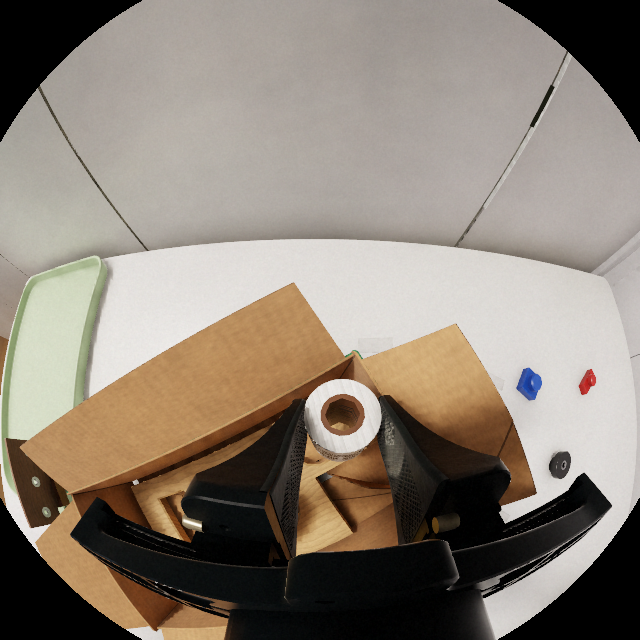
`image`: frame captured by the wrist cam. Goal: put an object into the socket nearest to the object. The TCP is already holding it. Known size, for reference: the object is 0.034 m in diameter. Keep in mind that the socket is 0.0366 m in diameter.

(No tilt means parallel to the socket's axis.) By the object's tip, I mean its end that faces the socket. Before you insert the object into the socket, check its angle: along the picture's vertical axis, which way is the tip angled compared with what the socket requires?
Down
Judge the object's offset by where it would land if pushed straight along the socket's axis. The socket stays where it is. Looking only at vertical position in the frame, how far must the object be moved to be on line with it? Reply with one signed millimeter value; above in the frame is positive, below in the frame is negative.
-8.6 mm
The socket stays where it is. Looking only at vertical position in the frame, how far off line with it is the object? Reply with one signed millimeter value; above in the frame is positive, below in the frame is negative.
+8.6 mm
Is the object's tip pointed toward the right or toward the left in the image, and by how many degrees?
Toward the right, 4°
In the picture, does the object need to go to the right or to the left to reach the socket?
It needs to go to the left.
